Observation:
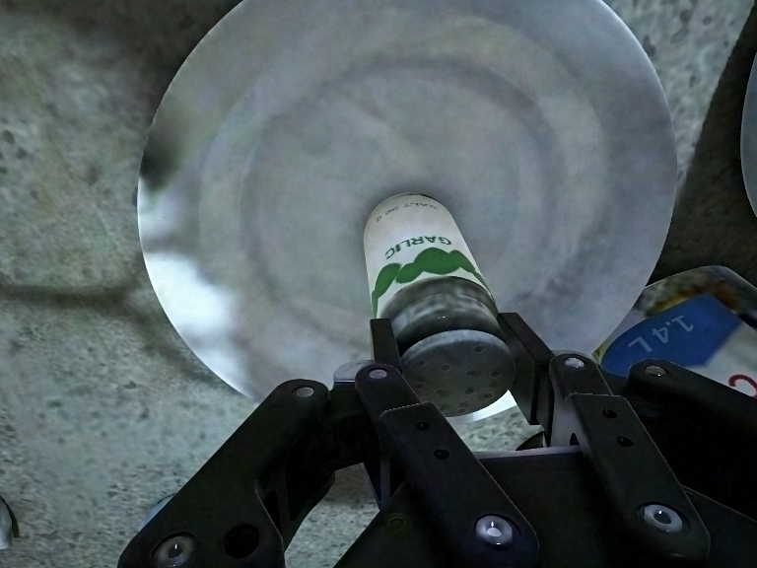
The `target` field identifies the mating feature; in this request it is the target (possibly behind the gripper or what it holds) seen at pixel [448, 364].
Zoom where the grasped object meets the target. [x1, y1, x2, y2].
[340, 270, 550, 480]
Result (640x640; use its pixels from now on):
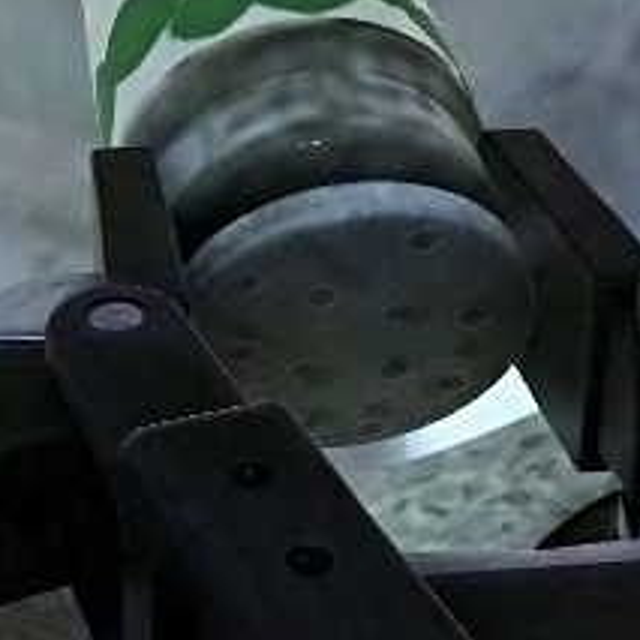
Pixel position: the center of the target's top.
x=331, y=287
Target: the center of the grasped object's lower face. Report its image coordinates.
x=342, y=305
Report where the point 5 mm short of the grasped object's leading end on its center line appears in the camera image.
x=351, y=343
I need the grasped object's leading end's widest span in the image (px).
370
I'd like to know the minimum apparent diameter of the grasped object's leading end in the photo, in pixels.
231
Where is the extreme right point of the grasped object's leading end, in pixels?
x=525, y=259
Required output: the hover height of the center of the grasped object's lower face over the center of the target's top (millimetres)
5
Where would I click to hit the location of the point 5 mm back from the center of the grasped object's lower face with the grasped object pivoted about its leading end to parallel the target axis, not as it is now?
x=352, y=338
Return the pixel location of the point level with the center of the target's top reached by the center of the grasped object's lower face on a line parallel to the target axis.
x=332, y=273
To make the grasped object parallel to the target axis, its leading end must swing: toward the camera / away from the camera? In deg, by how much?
8° away
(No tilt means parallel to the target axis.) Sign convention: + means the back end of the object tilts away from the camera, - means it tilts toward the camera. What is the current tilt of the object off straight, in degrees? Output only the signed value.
+8
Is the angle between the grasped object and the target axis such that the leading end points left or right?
Right
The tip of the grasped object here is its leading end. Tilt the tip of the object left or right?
Left
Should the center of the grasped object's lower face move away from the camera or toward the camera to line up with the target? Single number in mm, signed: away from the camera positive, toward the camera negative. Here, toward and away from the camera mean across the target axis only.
2
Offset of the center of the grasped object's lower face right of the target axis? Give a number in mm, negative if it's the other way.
1
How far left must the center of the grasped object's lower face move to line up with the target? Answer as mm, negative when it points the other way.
1
